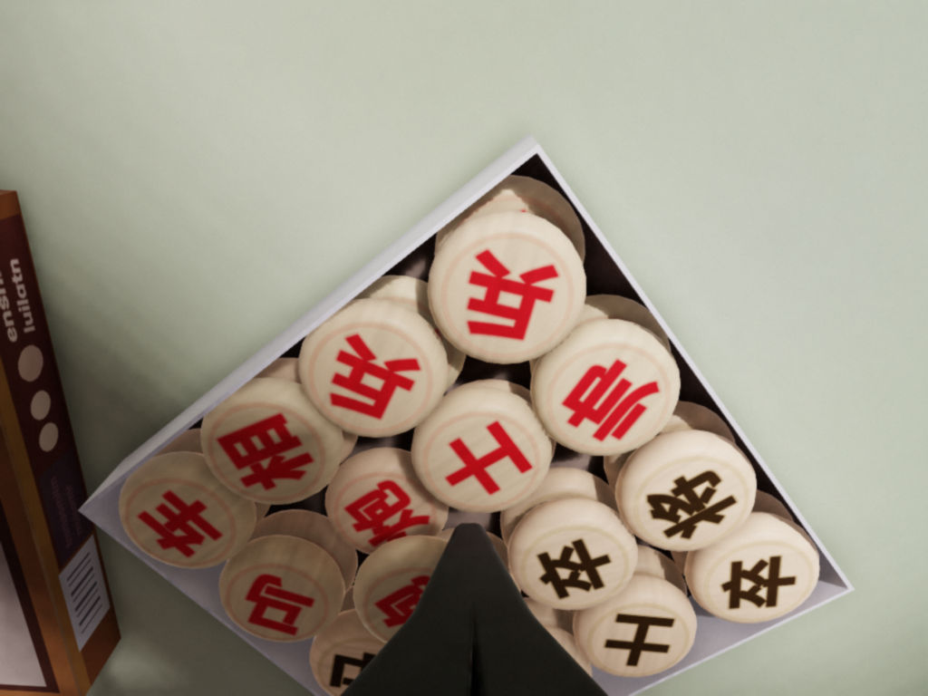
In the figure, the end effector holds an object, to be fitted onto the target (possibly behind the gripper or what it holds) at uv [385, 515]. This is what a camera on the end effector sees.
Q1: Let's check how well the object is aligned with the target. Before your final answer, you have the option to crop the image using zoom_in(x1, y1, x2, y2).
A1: zoom_in(270, 380, 570, 680)
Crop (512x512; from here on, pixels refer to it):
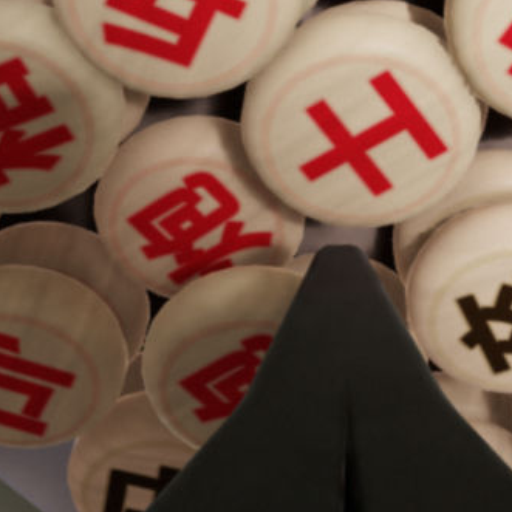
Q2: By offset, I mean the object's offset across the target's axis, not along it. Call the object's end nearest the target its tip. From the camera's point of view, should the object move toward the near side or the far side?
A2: Toward the near side.
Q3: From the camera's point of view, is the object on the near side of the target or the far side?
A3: The far side.
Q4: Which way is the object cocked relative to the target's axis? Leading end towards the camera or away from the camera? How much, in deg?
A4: Towards, 1°
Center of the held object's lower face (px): (260, 339)
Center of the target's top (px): (196, 231)
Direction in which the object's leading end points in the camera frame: [0.02, -0.42, 0.91]
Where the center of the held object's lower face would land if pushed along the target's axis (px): (265, 288)
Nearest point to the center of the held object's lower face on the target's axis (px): (186, 280)
